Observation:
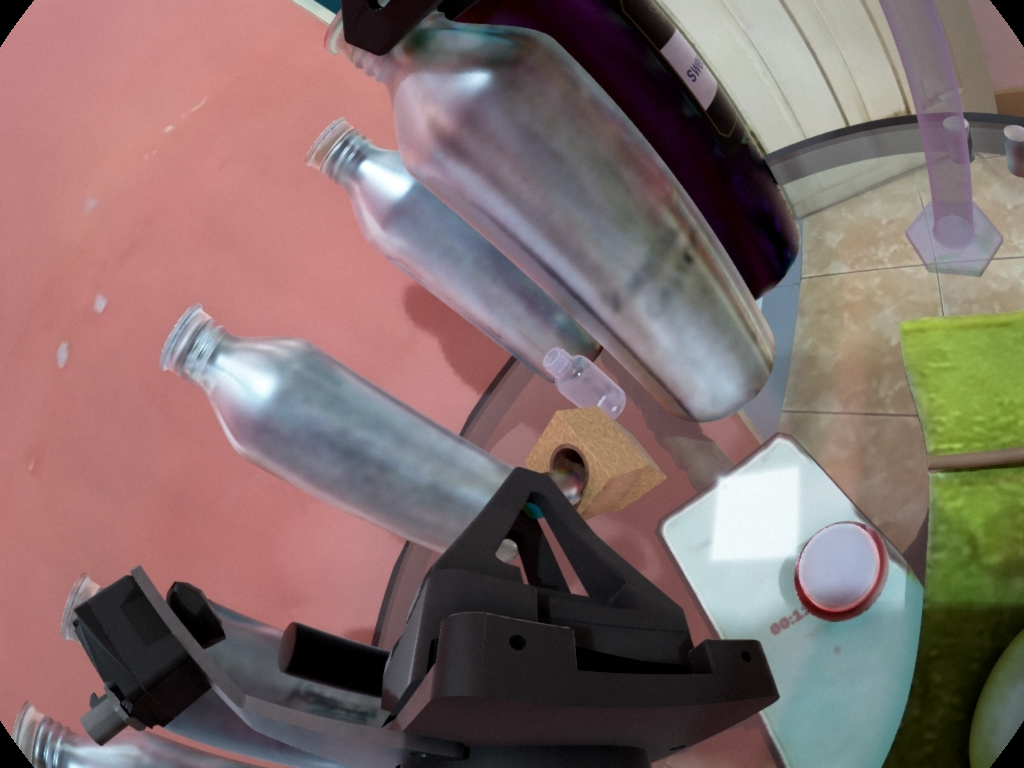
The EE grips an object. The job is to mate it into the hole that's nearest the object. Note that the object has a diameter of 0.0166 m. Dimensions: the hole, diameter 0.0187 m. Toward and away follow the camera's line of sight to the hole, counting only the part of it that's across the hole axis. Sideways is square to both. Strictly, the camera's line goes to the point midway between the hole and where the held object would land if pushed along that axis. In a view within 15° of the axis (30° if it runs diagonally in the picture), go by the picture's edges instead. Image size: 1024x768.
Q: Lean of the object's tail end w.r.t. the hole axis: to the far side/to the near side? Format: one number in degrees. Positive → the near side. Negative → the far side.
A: 8

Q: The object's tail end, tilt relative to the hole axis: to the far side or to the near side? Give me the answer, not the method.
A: near side
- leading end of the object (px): (566, 486)
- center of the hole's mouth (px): (568, 469)
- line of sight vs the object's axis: 37°
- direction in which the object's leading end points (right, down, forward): [0.67, -0.02, 0.74]
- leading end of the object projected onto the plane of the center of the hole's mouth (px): (571, 485)
